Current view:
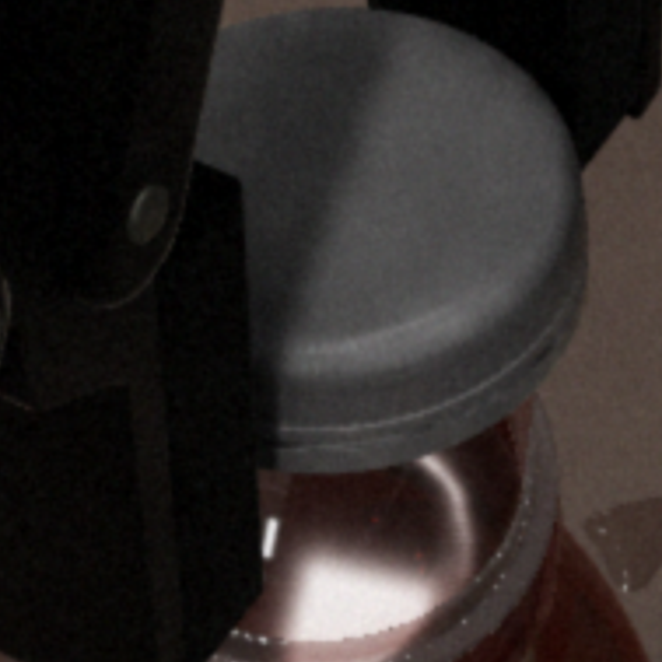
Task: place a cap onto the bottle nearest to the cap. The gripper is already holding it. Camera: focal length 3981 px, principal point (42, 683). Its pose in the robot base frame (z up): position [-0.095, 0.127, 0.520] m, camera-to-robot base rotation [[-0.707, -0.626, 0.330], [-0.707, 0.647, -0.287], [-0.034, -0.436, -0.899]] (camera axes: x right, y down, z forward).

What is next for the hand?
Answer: Swing the cap's rear end 5 deg to the right and 10 deg toward the viewer, pivoting on its bottom. Move the cap 1.0 mm to the left and 5.8 mm toward the viewer. Then guide it straight on.

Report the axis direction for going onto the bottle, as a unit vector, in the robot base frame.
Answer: [0.00, 0.00, -1.00]

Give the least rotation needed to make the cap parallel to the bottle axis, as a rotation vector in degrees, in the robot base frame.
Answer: [-4, -10, 0]

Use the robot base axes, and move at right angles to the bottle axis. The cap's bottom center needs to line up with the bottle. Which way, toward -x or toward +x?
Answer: -x

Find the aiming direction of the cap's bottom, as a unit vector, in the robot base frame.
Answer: [-0.18, 0.07, -0.98]
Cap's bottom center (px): (331, 278)
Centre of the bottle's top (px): (312, 382)
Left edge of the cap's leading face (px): (79, 280)
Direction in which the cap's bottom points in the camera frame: [0.11, 0.59, 0.80]
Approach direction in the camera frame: [0.03, 0.44, 0.90]
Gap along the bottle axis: 6.7 mm
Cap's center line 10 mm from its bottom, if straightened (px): (335, 209)
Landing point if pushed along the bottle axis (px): (329, 321)
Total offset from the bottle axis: 5.8 mm
